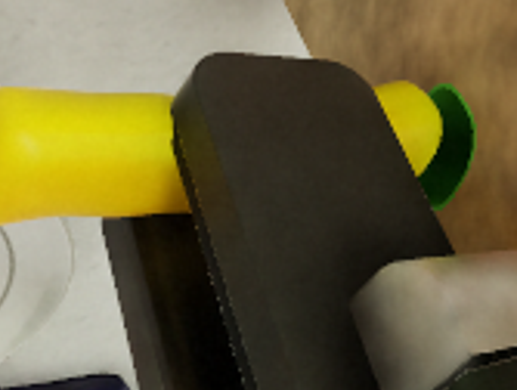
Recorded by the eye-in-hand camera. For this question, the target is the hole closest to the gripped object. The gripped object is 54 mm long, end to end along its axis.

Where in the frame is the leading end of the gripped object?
(416, 133)
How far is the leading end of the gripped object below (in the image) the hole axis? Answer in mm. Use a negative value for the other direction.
-1.7
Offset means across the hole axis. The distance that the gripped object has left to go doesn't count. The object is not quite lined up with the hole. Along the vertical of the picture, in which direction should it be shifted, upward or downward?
Downward
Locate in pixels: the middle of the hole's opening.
(437, 147)
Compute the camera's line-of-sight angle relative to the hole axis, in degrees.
55 degrees
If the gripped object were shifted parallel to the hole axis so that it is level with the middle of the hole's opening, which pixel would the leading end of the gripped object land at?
(422, 133)
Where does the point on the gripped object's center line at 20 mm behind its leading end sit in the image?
(288, 141)
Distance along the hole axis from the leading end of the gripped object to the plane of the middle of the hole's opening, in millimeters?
0.9 mm
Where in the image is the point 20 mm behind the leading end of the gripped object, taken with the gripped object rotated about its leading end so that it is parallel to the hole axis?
(271, 134)
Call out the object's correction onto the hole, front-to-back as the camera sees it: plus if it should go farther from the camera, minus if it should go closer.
-3.5 mm
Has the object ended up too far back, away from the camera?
Yes
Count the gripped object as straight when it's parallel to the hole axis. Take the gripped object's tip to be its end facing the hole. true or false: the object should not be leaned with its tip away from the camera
true
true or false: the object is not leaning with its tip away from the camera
false
